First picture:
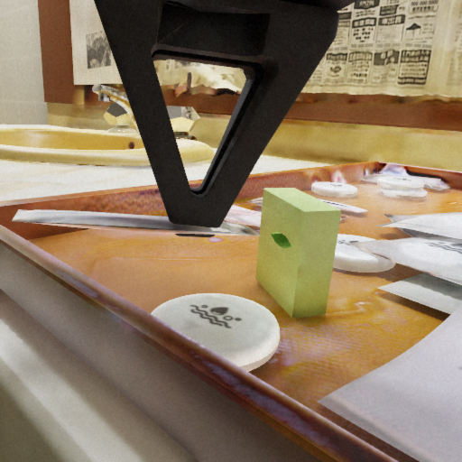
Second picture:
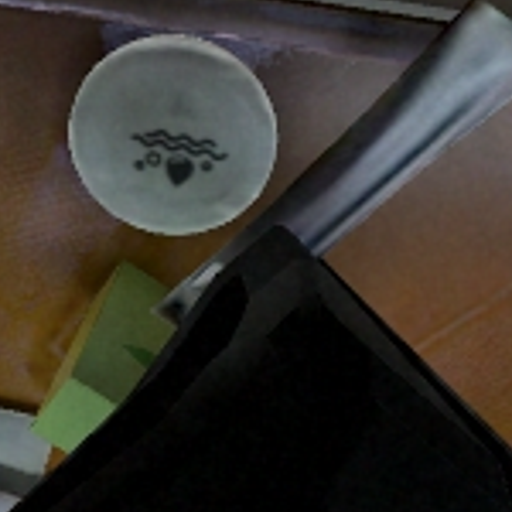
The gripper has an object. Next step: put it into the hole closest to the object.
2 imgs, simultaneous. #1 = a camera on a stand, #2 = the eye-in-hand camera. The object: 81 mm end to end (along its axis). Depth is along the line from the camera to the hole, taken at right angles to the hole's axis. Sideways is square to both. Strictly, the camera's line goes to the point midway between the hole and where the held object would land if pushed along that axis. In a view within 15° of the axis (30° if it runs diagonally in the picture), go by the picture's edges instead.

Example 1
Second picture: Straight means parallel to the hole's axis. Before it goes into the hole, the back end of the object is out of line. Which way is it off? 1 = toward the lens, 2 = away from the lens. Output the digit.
1
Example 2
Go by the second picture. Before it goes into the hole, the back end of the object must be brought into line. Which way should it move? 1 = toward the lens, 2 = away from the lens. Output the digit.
2
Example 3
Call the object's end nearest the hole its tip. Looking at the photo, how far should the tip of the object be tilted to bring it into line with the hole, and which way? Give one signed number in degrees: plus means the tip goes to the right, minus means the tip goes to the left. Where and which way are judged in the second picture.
7°
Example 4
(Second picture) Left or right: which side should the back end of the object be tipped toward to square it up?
Left
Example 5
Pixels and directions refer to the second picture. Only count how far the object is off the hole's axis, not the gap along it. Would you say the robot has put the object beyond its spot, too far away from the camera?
No
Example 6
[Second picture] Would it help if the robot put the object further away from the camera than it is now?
Yes
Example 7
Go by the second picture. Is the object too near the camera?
Yes
